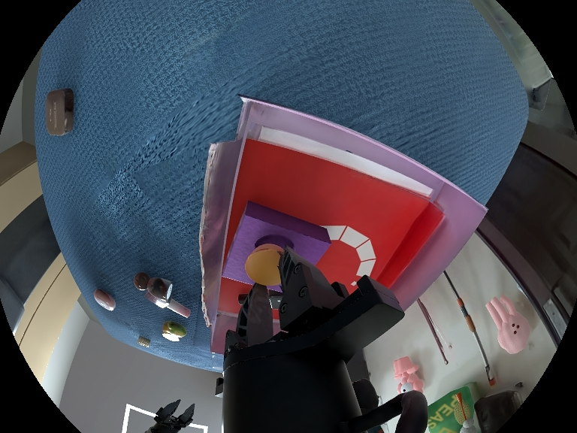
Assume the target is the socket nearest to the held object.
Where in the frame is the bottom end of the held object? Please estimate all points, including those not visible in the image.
(269, 257)
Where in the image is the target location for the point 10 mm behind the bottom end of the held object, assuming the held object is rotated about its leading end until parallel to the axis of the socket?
(269, 265)
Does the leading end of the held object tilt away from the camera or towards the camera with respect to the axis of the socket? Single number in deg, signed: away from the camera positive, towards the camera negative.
+9.2
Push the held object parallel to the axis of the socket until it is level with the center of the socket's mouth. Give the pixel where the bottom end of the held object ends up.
(269, 250)
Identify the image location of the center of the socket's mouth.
(274, 250)
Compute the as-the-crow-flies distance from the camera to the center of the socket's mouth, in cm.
19.4 cm
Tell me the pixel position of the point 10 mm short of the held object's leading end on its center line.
(269, 264)
